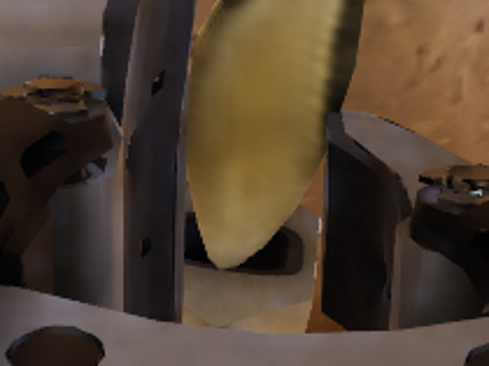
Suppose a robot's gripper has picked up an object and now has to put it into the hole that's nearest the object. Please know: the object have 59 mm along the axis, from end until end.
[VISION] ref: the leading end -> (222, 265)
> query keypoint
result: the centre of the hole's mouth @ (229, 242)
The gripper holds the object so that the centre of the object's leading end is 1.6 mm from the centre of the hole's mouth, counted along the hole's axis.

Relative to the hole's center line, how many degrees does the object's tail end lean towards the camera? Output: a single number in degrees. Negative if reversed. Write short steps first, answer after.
If it were straight, the object would be seen about 35° from end-on
It's seen about 41° from end-on
Its tail end leans 41 - 35 = 6° further from the camera, so its leading end points nearer to the camera
Answer: -6
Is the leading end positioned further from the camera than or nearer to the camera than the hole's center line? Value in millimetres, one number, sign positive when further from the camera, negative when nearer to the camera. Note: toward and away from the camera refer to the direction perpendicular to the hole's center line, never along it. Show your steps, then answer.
Leading end at (222, 265), hole at (229, 242)
Gap along the axis ≈ 1.6 mm
Pushed straight in, it lands at (221, 272)
Its miss has a component of 30.5 px nearer to the camera
Scale that way ≈ 5.81 px/mm
Offset = 30.5 / 5.81 = 5.2 mm
Answer: -5.2
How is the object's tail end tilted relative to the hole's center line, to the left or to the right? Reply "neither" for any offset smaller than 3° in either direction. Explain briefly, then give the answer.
Leading end at (222, 265)
30 mm back along its center line: (267, 108)
If it were straight, that would be at (244, 120)
The difference has a component of 21.3 px to the right
At about 8.39 px/mm, that's 21.3 / 8.39 = 2.5 mm
Its tail end leans asin(2.5 / 30) = 5° that way, so its leading end points to the left
Answer: Right
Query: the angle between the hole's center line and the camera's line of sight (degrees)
36°
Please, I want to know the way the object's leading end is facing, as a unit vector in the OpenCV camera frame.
[-0.16, 0.71, 0.69]
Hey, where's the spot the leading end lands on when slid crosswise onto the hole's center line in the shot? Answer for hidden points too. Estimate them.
(230, 236)
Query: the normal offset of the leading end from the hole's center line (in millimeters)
5.3 mm
